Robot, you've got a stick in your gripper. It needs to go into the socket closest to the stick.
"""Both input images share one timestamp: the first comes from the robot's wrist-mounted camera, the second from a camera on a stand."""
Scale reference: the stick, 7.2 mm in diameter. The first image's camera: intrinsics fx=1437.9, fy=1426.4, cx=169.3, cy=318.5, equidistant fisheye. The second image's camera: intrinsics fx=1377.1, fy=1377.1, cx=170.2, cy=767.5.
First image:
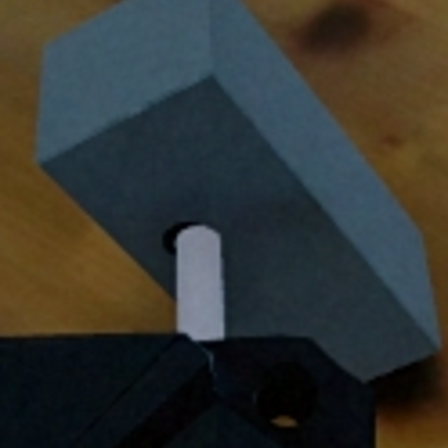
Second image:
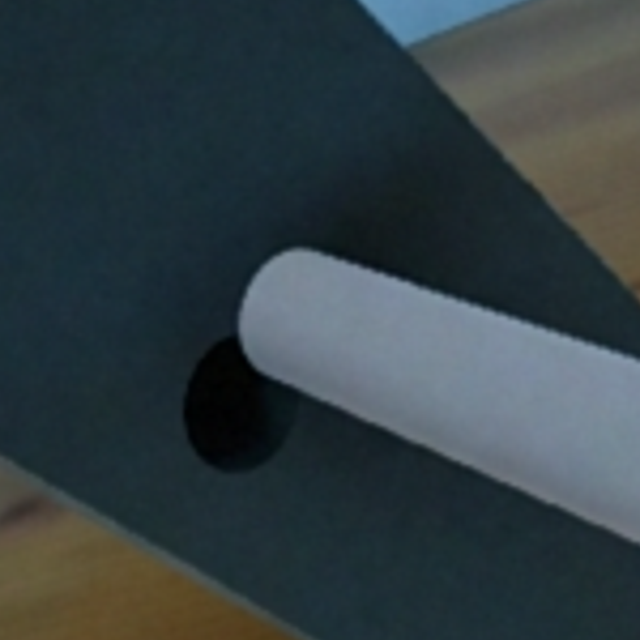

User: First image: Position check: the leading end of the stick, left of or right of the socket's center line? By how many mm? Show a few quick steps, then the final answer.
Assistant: Leading end at (198, 238), socket at (188, 240)
Gap along the axis ≈ 5.7 mm
Pushed straight in, it lands at (197, 214)
Its miss has a component of 10.1 px right
Scale that way ≈ 5.91 px/mm
Offset = 10.1 / 5.91 = 1.7 mm
Final answer: Right, 1.7 mm
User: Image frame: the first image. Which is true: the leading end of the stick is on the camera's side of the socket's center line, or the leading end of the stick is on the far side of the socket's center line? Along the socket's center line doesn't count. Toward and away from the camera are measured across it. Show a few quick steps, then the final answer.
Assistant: The first image: leading end at (198, 238), socket at (188, 240)
The second image: leading end at (285, 312), socket at (243, 403)
Let g be the gap along the axis, d the offset away from the first image's camera, and s the offset to the right in the first image
s ≈ 1.7 mm
In the first image it looks -0.3 mm out along the axis: 0.71 g + 0.7 d = -0.3
In the second image it looks -5.6 mm across the axis (down is positive): 0.71 d - 0.7 s = -5.6
Solving: g = 5.7 mm, d = -6.2 mm
Final answer: Camera's side
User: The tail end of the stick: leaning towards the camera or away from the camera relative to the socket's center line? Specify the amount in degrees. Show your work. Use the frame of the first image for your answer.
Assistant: If it were straight, the stick would be seen about 46° from end-on
It's seen about 52° from end-on
Its tail end leans 52 - 46 = 6° away from the camera, so its leading end points towards the camera
Final answer: Away, 6°
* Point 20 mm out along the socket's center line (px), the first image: (190, 328)
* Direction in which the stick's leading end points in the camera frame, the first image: [-0.01, -0.82, 0.57]
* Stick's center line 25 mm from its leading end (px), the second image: (613, 441)
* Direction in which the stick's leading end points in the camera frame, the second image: [-0.54, -0.47, 0.70]
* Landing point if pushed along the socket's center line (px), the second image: (231, 300)
